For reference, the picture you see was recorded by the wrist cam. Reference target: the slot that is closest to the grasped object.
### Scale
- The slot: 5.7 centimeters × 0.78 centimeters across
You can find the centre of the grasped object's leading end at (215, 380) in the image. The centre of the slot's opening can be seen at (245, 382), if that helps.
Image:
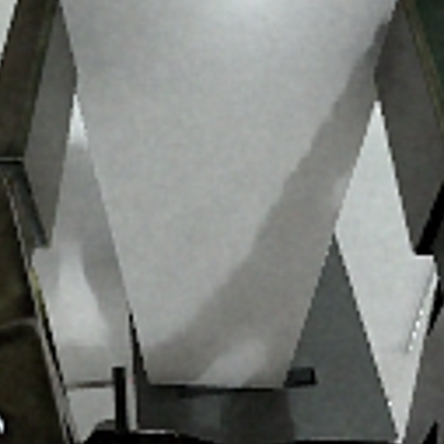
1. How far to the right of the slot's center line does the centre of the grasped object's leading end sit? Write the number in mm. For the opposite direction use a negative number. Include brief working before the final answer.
Leading end at (215, 380), slot at (245, 382)
Gap along the axis ≈ 1.0 mm
Pushed straight in, it lands at (215, 381)
Its miss has a component of 30.0 px to the left
Scale that way ≈ 2.47 px/mm
Offset = 30.0 / 2.47 = 12.1 mm
=> -12.1
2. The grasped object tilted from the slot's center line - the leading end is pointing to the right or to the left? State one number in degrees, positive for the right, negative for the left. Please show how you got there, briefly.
Leading end at (215, 380)
50 mm back along its center line: (216, 343)
If it were straight, that would be at (213, 317)
The difference has a component of 3.3 px to the right
At about 2.81 px/mm, that's 3.3 / 2.81 = 1.2 mm
Its back end leans asin(1.2 / 50) = 1° that way, so its leading end points to the left
=> -1
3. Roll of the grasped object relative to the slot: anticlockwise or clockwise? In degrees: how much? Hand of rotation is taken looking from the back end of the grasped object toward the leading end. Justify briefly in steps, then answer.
Across its leading end, its midline runs from (149, 377) to (282, 382)
Matched to the slot, that would run from (149, 386) to (281, 373)
So it's rolled about 8° clockwise
=> 8° clockwise
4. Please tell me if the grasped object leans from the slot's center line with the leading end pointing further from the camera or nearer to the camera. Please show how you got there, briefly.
Leading end at (215, 380)
50 mm back along its center line: (216, 343)
If it were straight, that would be at (213, 317)
The difference has a component of 24.5 px nearer to the camera
At about 2.54 px/mm, that's 24.5 / 2.54 = 9.6 mm
Its back end leans asin(9.6 / 50) = 11° that way, so its leading end points further from the camera
=> Further
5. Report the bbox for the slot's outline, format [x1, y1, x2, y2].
[175, 367, 317, 398]
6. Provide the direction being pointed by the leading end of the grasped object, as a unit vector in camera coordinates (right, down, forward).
[0.10, 0.55, 0.83]
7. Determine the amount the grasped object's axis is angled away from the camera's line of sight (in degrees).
14
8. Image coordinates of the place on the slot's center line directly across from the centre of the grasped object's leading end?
(245, 381)
